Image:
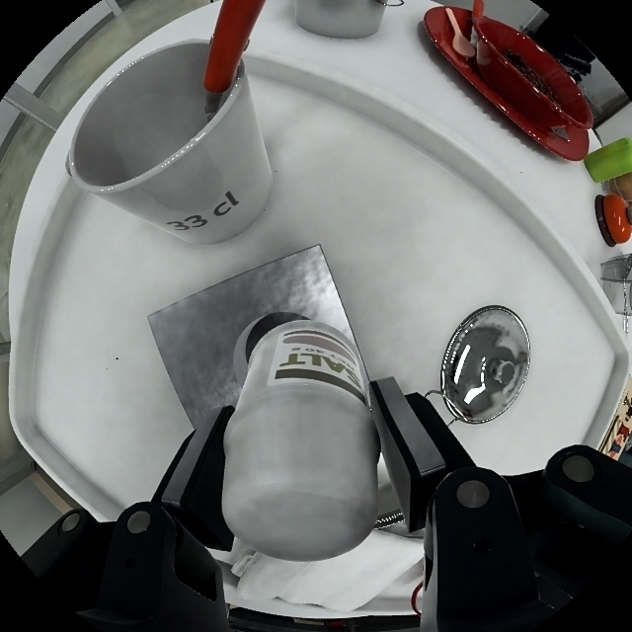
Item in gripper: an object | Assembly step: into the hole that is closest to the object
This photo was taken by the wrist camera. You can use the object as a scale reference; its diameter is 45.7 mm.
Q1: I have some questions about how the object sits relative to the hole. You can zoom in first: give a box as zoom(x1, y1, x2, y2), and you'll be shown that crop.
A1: zoom(150, 220, 470, 540)
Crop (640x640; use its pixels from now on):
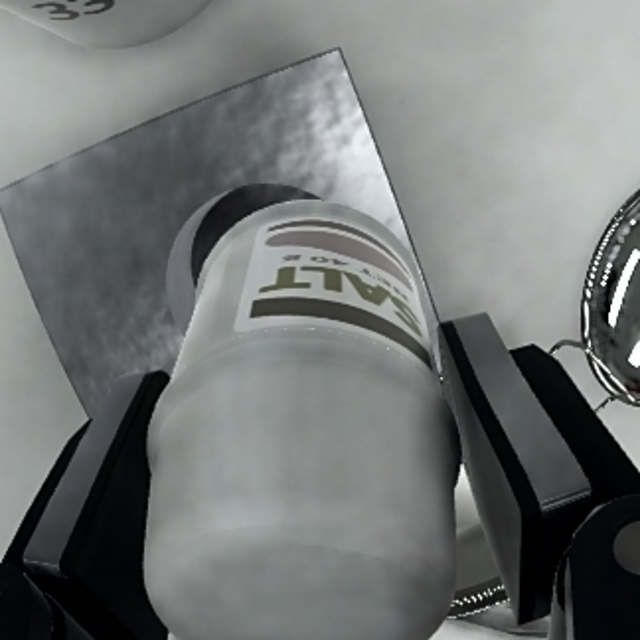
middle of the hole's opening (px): [267, 288]
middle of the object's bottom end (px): [310, 311]
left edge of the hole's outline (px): [166, 286]
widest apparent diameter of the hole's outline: 206 px
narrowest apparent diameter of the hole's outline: 197 px
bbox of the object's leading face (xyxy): [197, 199, 423, 405]
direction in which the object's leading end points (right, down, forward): [-0.01, -0.20, 0.98]
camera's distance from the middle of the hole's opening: 12.6 cm

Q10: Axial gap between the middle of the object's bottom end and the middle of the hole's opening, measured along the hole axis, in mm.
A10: Can't tell exactly from nearly end-on: probably 16 to 30 mm. A look from the side would settle it.
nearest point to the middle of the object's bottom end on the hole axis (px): [259, 312]
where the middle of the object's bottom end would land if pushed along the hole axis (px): [310, 286]

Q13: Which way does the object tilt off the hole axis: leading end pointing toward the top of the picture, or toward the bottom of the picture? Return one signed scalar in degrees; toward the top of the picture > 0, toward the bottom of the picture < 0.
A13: 8

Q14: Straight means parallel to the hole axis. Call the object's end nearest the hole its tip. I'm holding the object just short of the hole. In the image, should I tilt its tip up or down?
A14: Down

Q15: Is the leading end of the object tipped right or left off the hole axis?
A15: right
